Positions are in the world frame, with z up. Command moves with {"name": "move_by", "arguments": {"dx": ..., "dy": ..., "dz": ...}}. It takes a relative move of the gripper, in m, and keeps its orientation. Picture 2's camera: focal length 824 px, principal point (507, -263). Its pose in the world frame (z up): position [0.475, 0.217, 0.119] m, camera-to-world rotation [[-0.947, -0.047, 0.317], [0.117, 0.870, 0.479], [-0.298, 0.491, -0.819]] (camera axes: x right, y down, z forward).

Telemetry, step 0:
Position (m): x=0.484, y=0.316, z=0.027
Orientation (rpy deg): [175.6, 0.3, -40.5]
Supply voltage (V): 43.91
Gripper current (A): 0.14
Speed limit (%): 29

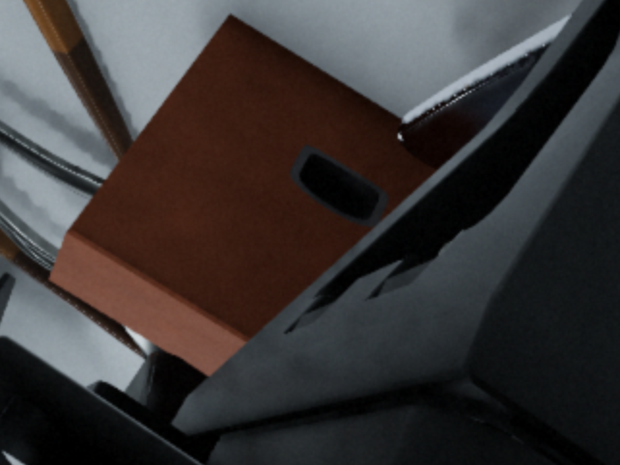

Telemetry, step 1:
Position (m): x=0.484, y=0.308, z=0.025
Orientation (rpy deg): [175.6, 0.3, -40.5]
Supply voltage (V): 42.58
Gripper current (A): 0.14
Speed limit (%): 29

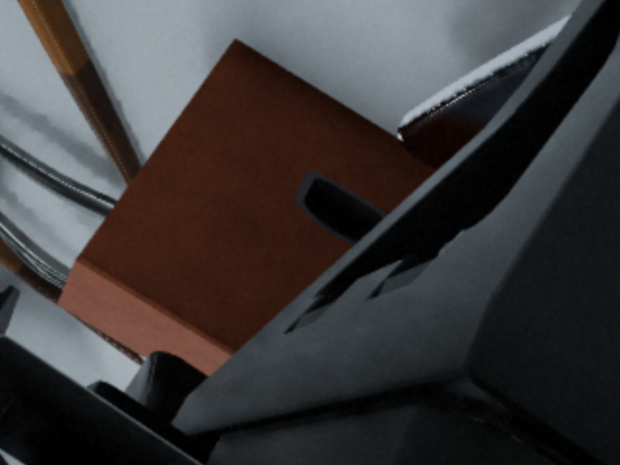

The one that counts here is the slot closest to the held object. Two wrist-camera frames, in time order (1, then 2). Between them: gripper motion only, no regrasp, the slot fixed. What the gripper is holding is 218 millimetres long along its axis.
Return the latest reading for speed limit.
29%
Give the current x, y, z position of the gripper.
x=0.484, y=0.308, z=0.025
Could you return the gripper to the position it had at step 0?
{"name": "move_by", "arguments": {"dx": 0.000, "dy": 0.008, "dz": 0.002}}
